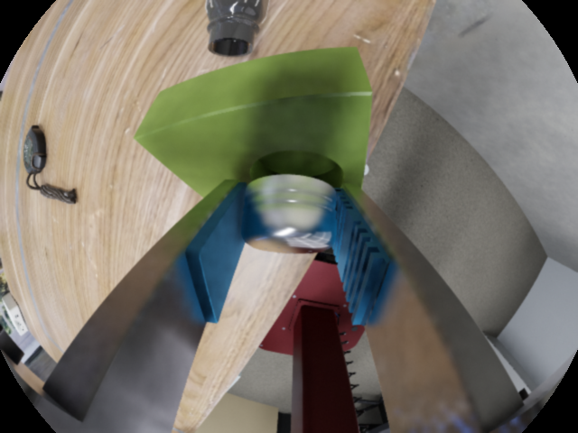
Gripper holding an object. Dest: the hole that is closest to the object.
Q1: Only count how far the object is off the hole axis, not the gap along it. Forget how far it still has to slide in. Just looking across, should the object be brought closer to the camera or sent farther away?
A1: farther away
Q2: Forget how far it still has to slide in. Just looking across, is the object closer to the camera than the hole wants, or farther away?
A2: closer
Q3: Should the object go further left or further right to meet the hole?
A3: right
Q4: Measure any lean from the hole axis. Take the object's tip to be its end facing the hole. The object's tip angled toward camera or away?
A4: toward
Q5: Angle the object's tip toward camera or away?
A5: away
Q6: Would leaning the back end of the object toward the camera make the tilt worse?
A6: No
